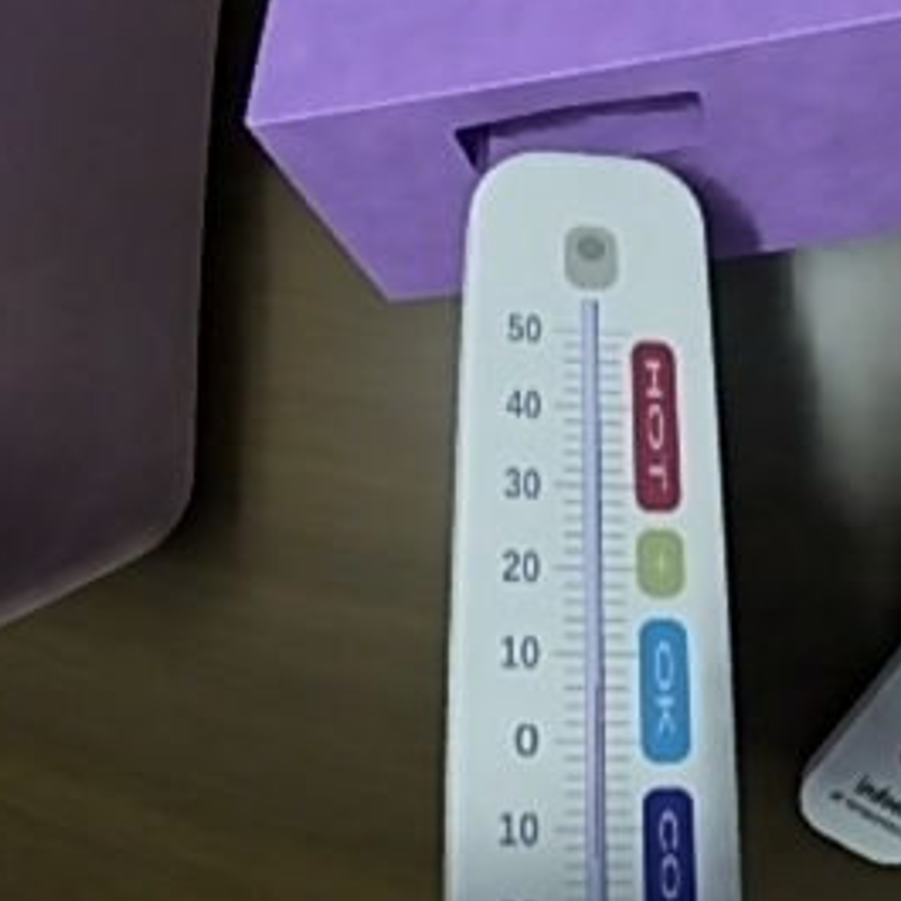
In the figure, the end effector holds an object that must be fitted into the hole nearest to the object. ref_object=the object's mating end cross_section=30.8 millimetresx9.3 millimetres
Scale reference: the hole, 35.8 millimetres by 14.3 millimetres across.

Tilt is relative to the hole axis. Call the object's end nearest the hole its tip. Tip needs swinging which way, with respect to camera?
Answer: Away from the camera.

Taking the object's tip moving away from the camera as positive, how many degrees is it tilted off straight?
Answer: -2°

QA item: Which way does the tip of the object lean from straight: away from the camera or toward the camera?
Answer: The tip leans 2° toward the camera.

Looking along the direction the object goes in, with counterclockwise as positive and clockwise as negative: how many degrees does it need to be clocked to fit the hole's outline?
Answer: 24°

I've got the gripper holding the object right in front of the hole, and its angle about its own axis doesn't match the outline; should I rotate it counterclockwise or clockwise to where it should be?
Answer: Rotate it 24° counterclockwise.

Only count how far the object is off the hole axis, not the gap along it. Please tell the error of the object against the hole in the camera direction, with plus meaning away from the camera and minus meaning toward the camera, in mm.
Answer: -3.5 mm
